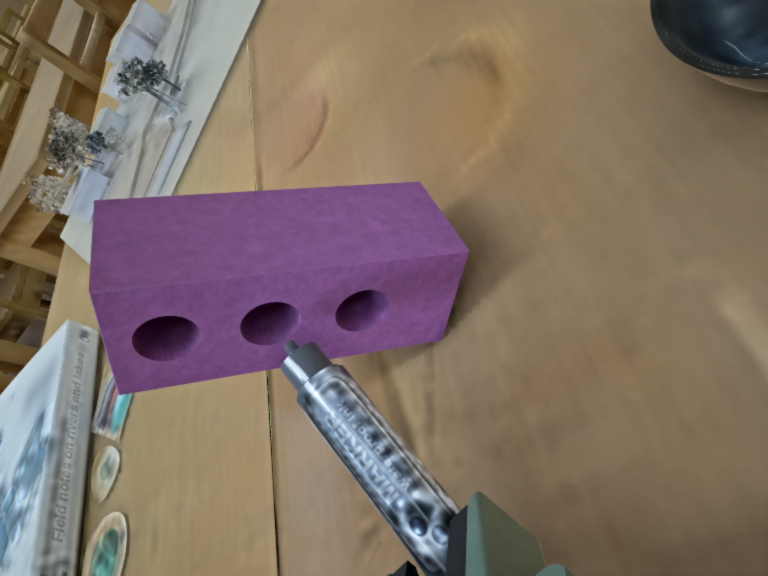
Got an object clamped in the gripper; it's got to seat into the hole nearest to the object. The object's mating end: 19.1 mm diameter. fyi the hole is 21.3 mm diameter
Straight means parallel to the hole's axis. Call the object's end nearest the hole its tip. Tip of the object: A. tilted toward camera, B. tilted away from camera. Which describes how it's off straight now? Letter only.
A

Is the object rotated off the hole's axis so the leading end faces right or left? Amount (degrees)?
20° left
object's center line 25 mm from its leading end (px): (330, 397)
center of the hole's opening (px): (270, 324)
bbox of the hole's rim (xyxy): [240, 302, 300, 345]
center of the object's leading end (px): (286, 341)
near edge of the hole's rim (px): (264, 303)

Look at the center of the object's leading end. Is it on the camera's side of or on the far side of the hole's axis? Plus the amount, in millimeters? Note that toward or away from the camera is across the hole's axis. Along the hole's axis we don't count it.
0.5 mm to the camera's side
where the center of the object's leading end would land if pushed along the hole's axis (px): (280, 320)
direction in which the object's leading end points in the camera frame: [-0.63, -0.69, 0.36]
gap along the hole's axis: 10.2 mm
